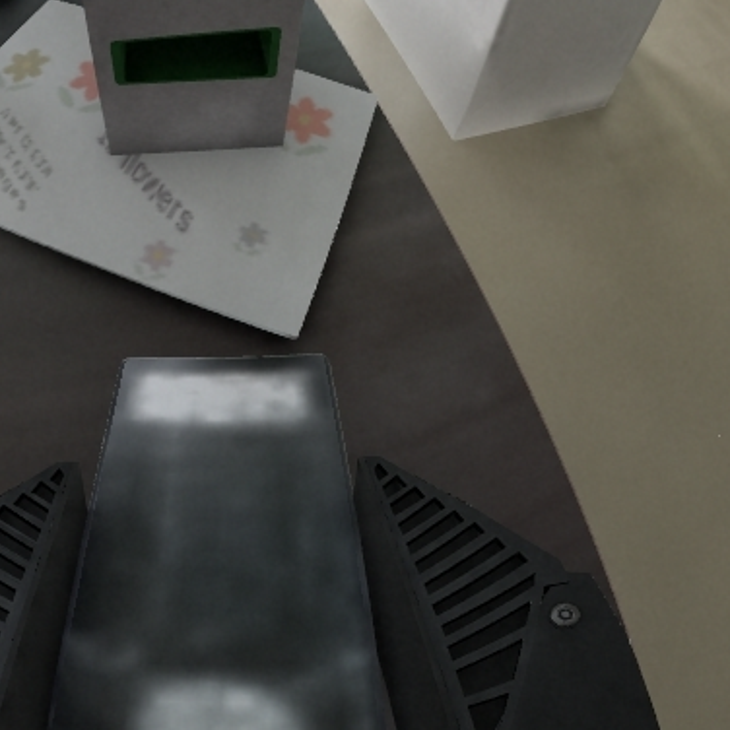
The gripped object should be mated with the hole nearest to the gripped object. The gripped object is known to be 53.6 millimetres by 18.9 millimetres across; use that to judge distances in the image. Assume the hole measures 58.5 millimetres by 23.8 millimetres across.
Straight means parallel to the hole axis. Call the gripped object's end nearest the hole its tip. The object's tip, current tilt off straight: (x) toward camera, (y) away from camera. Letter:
y
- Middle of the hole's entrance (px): (195, 56)
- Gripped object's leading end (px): (223, 377)
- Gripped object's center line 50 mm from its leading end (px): (220, 542)
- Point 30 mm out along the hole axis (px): (200, 113)
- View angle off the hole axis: 42°
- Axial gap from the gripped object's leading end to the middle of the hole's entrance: 124.6 mm
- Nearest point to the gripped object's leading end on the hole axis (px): (224, 376)
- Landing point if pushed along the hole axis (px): (195, 56)
